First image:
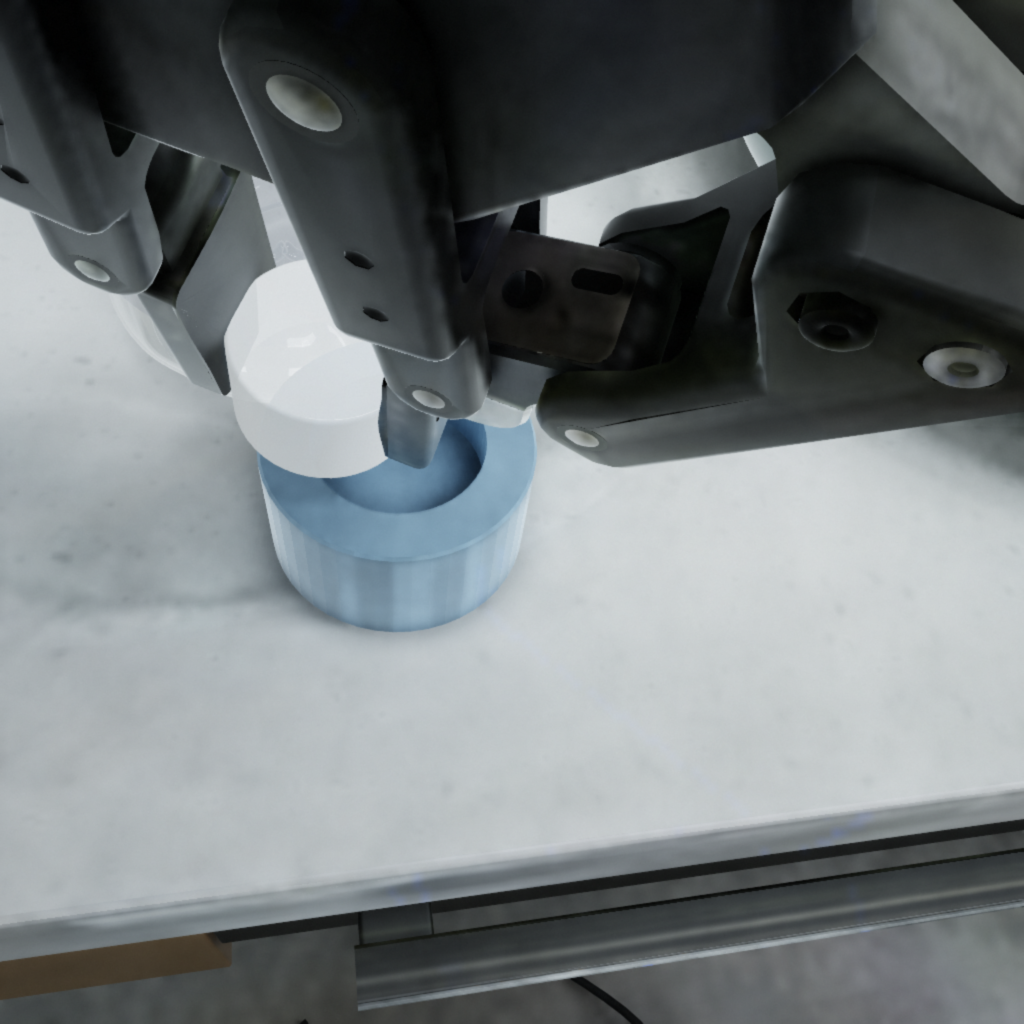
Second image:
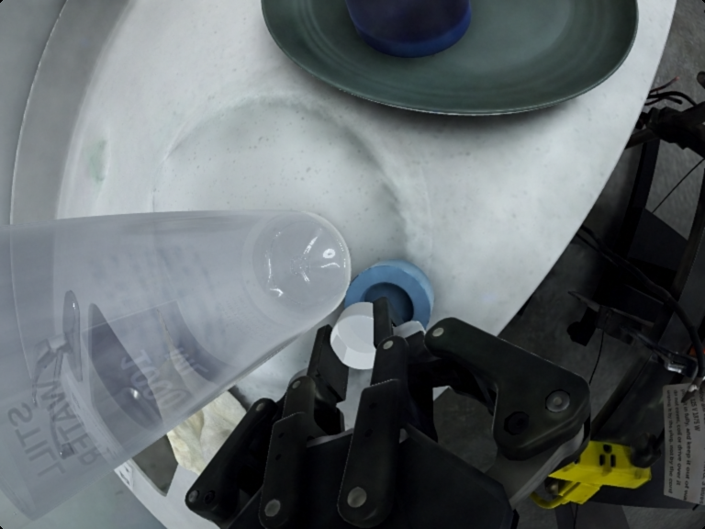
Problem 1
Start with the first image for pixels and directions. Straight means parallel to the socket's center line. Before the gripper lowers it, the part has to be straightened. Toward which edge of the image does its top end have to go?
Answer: Left

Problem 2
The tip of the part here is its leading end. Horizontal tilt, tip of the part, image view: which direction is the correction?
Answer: Right

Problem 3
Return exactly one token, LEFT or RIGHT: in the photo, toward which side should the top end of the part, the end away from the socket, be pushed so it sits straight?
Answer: LEFT

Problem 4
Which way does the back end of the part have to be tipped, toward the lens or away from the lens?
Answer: Away from the lens

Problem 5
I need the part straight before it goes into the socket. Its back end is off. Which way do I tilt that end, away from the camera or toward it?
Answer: Away from the camera.

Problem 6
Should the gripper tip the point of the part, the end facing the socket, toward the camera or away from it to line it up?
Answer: Toward the camera

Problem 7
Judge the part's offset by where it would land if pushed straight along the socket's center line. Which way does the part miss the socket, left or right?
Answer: left

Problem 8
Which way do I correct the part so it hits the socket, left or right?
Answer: right

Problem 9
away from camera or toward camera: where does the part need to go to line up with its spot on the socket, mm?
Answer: toward camera, 2 mm

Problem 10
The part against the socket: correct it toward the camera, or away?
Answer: toward the camera
